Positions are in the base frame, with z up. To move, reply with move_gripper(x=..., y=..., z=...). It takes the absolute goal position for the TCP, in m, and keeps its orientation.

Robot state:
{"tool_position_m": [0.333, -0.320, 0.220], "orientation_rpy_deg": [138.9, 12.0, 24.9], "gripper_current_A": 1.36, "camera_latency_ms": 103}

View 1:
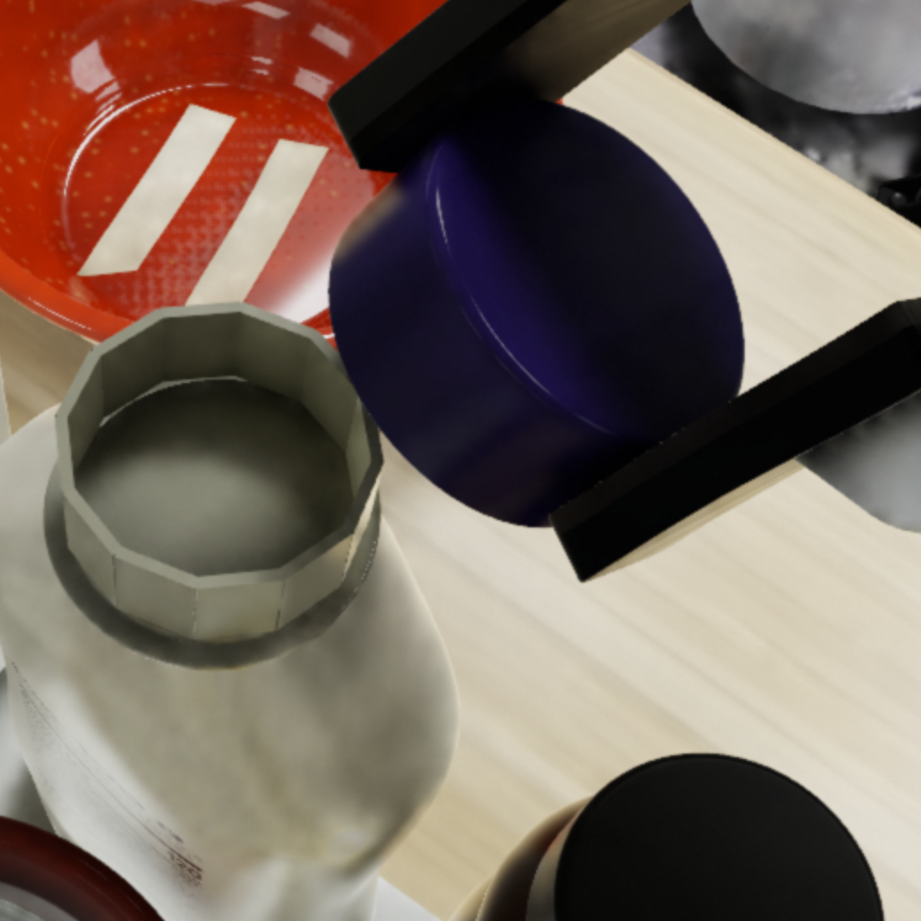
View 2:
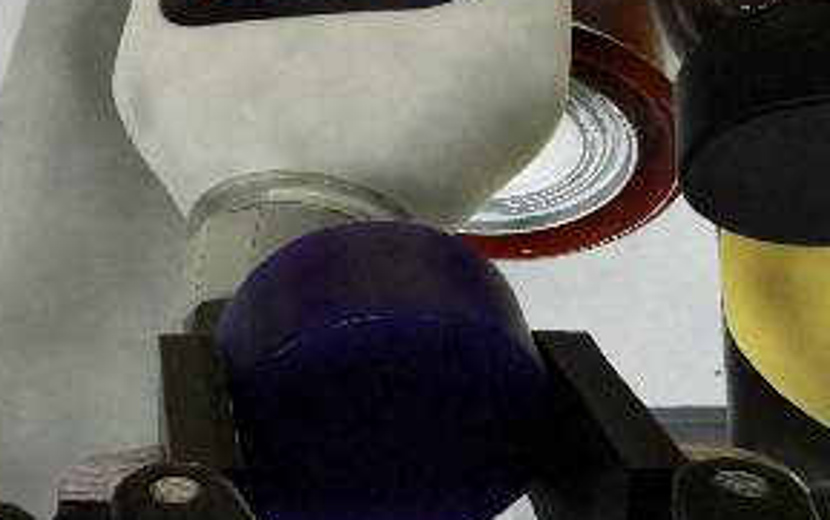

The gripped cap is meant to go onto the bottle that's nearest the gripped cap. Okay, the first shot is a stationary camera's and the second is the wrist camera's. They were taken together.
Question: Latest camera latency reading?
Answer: 103 ms
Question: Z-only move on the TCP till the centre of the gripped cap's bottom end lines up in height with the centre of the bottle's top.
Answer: move_gripper(x=0.333, y=-0.320, z=0.208)
